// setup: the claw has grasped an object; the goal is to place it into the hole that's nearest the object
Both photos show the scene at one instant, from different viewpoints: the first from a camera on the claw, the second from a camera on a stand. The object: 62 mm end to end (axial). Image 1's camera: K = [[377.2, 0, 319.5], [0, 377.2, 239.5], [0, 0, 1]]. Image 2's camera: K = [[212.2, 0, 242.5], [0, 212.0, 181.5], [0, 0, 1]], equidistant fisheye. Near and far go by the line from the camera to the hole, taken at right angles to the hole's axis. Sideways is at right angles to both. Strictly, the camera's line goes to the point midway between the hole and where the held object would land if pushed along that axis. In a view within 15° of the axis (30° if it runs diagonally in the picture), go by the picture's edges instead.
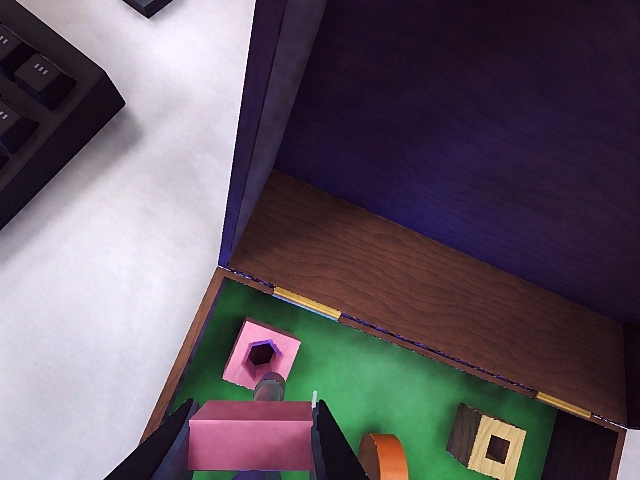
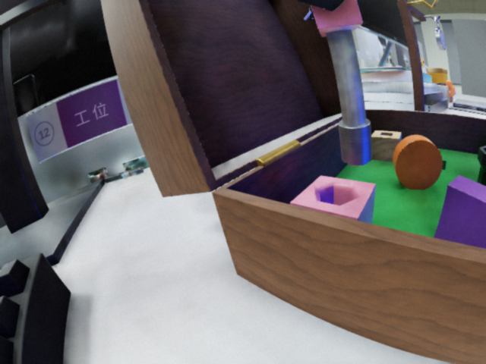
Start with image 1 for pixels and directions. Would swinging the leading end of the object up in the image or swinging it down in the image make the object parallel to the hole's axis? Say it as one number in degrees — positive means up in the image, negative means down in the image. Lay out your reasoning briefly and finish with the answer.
Leading end at (271, 386)
50 mm back along its center line: (256, 428)
If it were straight, that would be at (285, 435)
The difference has a component of 7.7 px up in the image
At about 3.88 px/mm, that's 7.7 / 3.88 = 2.0 mm
Its tail end leans asin(2.0 / 50) = 2° that way, so its leading end points down in the image
Answer: 2
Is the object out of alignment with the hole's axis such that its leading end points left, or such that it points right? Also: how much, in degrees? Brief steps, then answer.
Leading end at (271, 386)
50 mm back along its center line: (256, 428)
If it were straight, that would be at (285, 435)
The difference has a component of 28.8 px left
At about 3.72 px/mm, that's 28.8 / 3.72 = 7.7 mm
Its tail end leans asin(7.7 / 50) = 9° that way, so its leading end points right
Answer: 9 degrees right
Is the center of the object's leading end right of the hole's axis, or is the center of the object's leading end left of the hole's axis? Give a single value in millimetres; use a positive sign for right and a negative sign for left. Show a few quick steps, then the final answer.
Leading end at (271, 386), hole at (262, 360)
Gap along the axis ≈ 12.1 mm
Pushed straight in, it lands at (269, 379)
Its miss has a component of 7.4 px right
Scale that way ≈ 2.33 px/mm
Offset = 7.4 / 2.33 = 3.2 mm
Answer: 3.2
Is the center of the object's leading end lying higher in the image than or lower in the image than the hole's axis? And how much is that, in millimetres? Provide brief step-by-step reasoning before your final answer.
Leading end at (271, 386), hole at (262, 360)
Gap along the axis ≈ 12.1 mm
Pushed straight in, it lands at (269, 379)
Its miss has a component of 19.2 px down in the image
Scale that way ≈ 2.39 px/mm
Offset = 19.2 / 2.39 = 8.0 mm
Answer: 8.0 mm lower
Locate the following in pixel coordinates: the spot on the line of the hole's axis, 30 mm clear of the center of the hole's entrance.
(266, 376)
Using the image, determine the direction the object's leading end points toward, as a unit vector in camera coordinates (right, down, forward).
[-0.04, 0.16, 0.99]
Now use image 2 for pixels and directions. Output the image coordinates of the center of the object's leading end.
(356, 158)
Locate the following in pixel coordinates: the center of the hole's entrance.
(336, 192)
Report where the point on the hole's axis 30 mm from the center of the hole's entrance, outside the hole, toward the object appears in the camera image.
(331, 111)
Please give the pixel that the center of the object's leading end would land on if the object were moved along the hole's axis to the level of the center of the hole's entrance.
(356, 188)
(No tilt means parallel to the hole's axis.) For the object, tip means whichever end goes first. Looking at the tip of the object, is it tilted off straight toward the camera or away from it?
Away
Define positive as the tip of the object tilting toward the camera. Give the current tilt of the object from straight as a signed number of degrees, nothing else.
-9
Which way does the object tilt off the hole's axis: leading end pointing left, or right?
Right
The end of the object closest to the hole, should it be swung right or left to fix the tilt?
It should be swung left.
